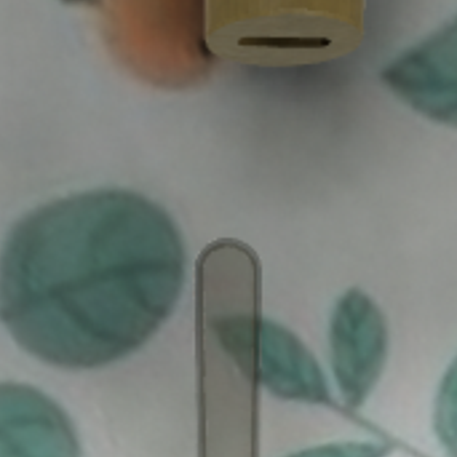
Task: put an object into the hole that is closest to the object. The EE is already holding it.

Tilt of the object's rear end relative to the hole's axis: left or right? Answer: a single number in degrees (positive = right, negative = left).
-1
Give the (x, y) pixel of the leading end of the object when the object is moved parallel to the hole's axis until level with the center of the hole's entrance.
x=227, y=48
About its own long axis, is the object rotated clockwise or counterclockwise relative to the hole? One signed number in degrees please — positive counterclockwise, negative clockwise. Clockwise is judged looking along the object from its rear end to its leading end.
-14
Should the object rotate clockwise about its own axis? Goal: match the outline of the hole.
No
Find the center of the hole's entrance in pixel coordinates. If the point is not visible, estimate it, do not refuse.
x=284, y=42
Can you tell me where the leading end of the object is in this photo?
x=228, y=237
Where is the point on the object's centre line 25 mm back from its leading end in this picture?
x=227, y=405
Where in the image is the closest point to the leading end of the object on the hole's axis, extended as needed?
x=283, y=235
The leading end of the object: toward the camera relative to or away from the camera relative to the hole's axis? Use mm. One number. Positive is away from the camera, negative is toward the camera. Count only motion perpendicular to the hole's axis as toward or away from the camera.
2
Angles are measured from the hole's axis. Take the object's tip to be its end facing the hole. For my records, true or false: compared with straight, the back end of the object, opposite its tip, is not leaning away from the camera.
False
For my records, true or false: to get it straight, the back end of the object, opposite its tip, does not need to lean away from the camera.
True
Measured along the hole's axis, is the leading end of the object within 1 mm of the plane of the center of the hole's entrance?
No
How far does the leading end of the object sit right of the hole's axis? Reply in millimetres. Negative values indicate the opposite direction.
-8
